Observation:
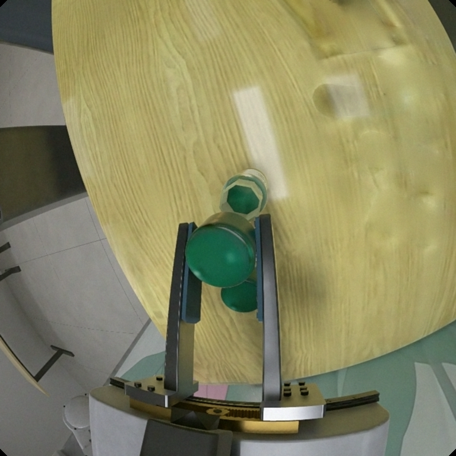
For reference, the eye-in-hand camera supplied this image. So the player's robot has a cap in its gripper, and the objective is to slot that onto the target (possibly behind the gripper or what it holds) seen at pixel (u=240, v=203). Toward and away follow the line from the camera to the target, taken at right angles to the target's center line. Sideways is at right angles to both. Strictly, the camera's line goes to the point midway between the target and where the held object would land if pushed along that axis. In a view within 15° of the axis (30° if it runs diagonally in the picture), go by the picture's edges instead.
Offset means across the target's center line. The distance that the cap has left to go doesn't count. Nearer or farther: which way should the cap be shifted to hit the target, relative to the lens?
Nearer
